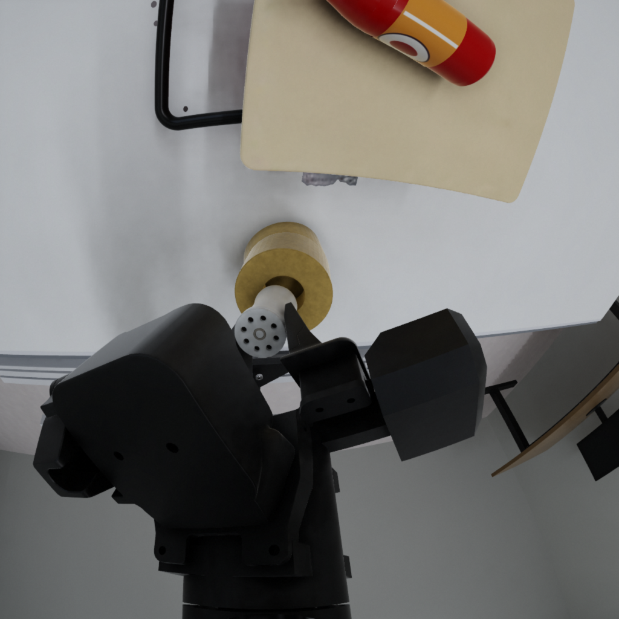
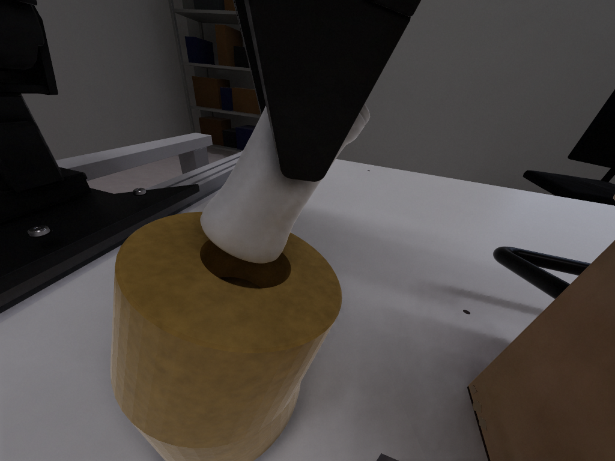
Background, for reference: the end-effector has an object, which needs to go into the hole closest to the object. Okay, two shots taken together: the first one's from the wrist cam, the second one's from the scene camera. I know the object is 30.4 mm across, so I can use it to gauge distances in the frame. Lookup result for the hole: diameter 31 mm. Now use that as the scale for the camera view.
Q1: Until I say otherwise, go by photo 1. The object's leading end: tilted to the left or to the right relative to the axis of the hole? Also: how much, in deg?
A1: right, 6 degrees
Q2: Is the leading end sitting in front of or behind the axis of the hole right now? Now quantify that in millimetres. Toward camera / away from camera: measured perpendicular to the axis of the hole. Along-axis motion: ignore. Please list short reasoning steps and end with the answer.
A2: Photo 1: leading end at (276, 305), hole at (283, 295)
Photo 2: leading end at (241, 237), hole at (248, 257)
Let g be the gap along the axis, d the offset away from photo 1's camera, and s the offset to the right in photo 1
s ≈ -3.7 mm
In photo 1 it looks 7.5 mm out along the axis: 0.46 g + 0.89 d + 0.02 s = 7.5
In photo 2 it looks 6.4 mm out along the axis: 0.84 g + 0.21 d - 0.5 s = 6.4
Solving: g = 3.8 mm, d = 6.6 mm
Answer: behind, 6.6 mm
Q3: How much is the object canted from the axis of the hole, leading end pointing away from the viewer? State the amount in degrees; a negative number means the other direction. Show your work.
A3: Leading end at (276, 305)
50 mm back along its center line: (261, 330)
If it were straight, that would be at (268, 346)
The difference has a component of 13.5 px toward the viewer
At about 1.43 px/mm, that's 13.5 / 1.43 = 9.4 mm
Its back end leans asin(9.4 / 50) = 11° that way, so its leading end points away from the viewer
Answer: 11
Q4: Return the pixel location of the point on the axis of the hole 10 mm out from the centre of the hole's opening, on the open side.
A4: (282, 302)
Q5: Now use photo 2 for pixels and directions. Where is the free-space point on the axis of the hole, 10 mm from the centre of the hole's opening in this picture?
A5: (256, 233)
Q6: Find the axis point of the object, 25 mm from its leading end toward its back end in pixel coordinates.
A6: (276, 177)
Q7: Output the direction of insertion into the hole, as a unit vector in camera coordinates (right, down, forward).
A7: [-0.35, 0.86, 0.37]
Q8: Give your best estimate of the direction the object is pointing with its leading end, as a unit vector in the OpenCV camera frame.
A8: [-0.54, 0.79, 0.29]
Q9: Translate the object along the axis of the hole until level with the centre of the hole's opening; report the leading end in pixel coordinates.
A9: (239, 245)
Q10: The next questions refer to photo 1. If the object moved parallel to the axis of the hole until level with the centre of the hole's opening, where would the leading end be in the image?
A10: (276, 302)
